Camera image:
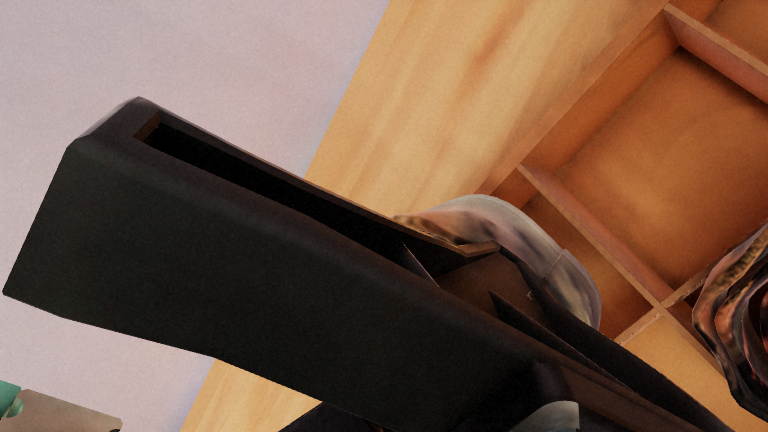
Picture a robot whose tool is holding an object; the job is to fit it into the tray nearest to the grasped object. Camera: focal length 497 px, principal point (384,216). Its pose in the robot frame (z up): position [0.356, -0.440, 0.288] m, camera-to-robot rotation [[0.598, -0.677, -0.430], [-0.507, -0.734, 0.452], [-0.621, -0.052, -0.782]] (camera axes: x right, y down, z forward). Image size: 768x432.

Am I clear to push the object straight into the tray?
No. Swing the object's tail end 14° toward the top of the picture and 8° to the far side, pivoting on its leading end. Then guide it straight in.

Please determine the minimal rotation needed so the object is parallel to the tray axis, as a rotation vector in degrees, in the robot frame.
[-16, 0, 0]

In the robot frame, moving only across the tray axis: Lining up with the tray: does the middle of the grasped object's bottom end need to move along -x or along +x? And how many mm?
0.4 mm +x

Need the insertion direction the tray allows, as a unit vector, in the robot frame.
[0.00, 0.00, -1.00]

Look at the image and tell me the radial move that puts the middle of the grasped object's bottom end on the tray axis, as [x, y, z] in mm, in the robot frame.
[0.4, -0.3, 0.0]
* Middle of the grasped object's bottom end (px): (483,297)
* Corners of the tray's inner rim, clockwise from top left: (516,166), (655,307), (509,422), (409,282)
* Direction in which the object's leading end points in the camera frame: [0.45, -0.16, 0.88]
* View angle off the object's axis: 24°
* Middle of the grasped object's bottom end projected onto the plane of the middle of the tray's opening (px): (511,293)
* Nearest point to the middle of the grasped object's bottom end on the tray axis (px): (484,297)
